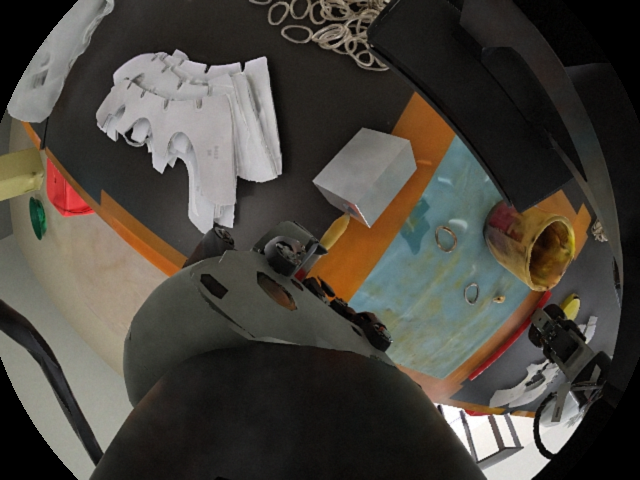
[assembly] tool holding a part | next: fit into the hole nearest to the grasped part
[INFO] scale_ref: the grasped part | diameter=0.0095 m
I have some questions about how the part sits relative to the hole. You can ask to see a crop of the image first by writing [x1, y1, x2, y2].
[290, 170, 390, 270]
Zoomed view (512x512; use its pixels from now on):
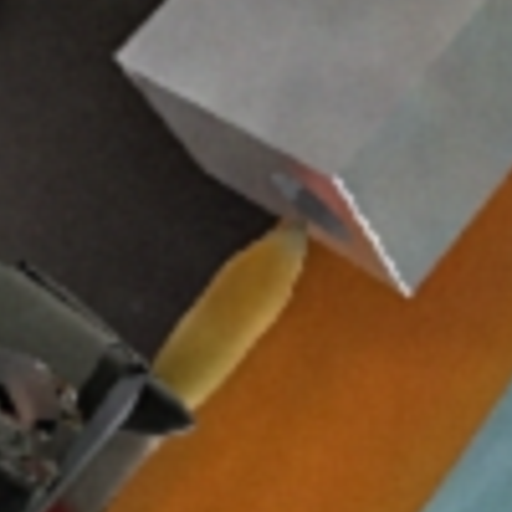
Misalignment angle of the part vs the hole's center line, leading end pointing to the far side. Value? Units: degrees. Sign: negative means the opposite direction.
4
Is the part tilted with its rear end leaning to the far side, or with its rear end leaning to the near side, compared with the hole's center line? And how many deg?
4° to the near side
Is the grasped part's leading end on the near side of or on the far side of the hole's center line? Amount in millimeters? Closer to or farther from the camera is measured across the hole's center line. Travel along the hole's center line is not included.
Can't tell exactly from this view: somewhere between 5 mm to the far side and 18 mm to the far side. I'd look again from closer, or from another side.
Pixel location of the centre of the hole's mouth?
(313, 208)
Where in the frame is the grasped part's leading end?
(308, 220)
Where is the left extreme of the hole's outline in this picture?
(272, 174)
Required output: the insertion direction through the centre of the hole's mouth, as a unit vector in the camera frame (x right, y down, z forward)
[0.65, -0.76, 0.04]
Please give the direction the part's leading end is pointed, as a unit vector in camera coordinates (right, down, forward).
[0.63, -0.77, 0.10]
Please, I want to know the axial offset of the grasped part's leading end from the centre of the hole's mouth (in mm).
0
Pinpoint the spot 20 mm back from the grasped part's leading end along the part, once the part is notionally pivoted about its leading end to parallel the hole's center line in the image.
(211, 335)
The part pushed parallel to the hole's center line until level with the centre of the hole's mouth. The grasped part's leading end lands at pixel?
(308, 219)
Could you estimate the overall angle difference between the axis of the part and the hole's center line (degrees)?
4
